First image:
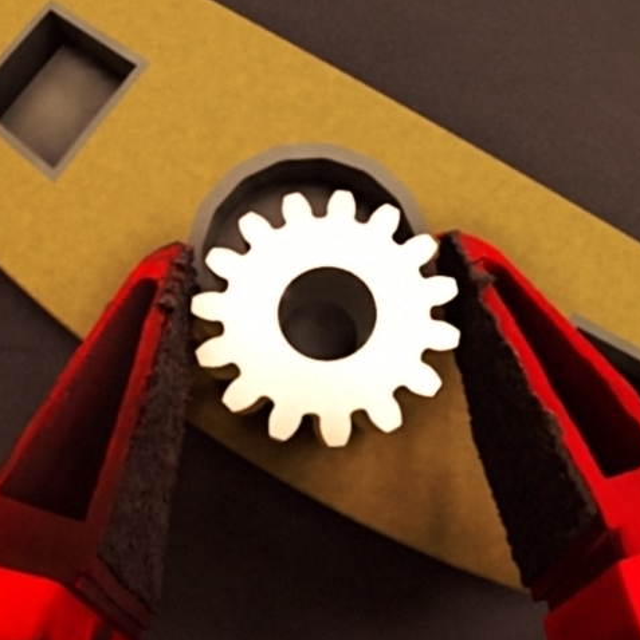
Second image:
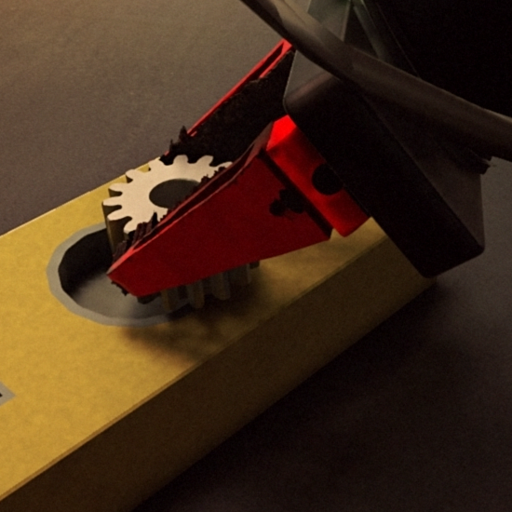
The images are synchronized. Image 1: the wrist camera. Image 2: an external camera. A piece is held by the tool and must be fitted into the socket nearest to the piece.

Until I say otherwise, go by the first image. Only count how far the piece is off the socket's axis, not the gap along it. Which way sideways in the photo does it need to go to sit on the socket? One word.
left
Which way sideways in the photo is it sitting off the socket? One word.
right
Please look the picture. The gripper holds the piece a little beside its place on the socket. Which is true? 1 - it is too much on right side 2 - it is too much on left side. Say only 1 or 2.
1
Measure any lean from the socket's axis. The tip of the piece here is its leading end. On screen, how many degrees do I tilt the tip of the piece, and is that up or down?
9°, up
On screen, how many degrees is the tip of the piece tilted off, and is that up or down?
9°, down
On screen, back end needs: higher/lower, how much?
Lower, 9°
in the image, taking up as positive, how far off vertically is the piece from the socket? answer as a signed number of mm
-16.2 mm
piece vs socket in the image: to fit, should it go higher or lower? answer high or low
high
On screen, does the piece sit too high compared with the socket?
No
